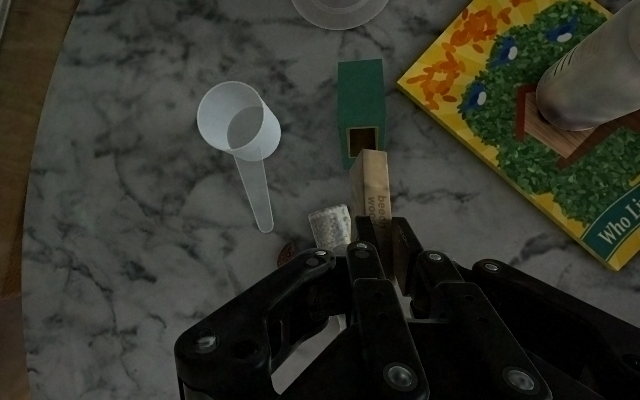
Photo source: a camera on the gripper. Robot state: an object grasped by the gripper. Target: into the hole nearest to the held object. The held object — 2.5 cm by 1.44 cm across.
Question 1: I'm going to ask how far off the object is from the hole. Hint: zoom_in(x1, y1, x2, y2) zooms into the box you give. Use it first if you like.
zoom_in(300, 80, 470, 250)
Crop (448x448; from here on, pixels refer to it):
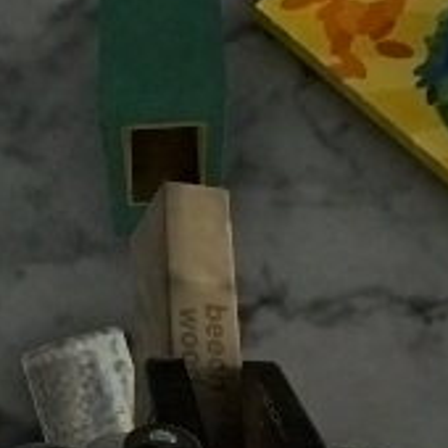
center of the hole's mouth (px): (164, 166)
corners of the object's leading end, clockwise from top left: (163, 178), (229, 187), (188, 244), (129, 237)
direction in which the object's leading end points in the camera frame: [0.02, -0.91, 0.42]
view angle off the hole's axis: 52.1°
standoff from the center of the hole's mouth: 16 mm
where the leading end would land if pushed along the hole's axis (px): (174, 155)
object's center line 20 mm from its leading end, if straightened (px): (179, 291)
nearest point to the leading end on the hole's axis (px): (166, 224)
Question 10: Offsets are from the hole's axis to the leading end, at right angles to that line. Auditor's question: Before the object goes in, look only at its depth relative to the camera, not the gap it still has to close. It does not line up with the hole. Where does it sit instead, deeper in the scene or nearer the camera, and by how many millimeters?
Nearer the camera, 4 mm
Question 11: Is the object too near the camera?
Yes
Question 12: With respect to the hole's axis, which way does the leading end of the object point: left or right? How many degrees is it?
0.4° left
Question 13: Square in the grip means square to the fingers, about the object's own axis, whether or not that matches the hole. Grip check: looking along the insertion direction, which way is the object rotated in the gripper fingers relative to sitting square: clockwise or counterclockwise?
Clockwise
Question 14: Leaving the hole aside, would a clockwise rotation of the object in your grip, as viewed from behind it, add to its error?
Yes
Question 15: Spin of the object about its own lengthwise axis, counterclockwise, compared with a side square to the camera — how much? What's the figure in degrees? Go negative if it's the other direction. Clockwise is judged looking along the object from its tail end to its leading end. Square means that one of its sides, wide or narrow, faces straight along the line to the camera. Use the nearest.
-20.4
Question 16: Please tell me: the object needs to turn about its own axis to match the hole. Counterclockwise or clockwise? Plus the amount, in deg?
19.3° counterclockwise
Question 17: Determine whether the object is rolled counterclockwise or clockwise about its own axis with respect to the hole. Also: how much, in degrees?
19.3° clockwise
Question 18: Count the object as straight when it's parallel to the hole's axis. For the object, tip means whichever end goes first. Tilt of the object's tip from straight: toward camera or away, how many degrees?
Toward, 3.8°
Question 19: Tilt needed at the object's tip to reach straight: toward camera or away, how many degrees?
Away, 3.8°
